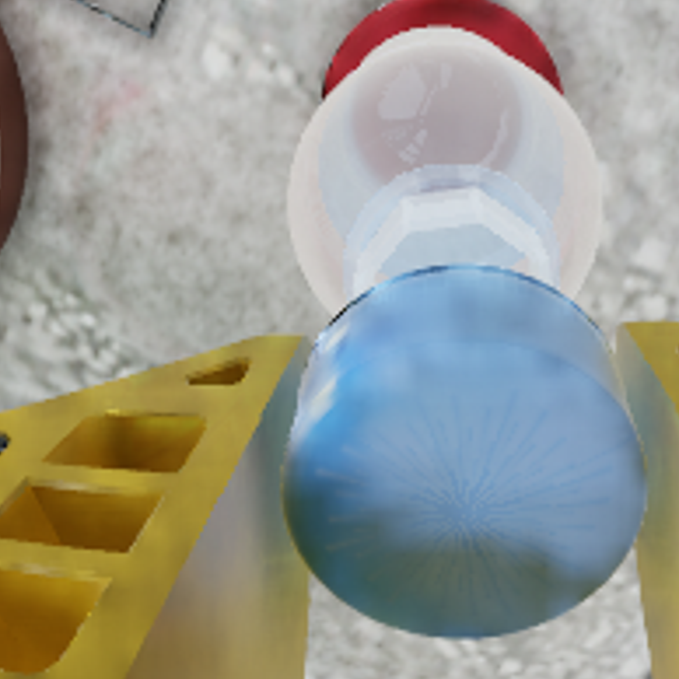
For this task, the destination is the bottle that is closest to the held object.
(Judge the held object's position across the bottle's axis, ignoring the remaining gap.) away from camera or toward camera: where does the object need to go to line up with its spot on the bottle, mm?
toward camera, 1.8 mm
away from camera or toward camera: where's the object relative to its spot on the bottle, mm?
away from camera, 1.8 mm
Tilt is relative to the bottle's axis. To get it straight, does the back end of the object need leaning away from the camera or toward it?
Toward the camera
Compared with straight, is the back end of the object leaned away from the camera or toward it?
Away from the camera
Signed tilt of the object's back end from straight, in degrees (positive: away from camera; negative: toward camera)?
+2.9°
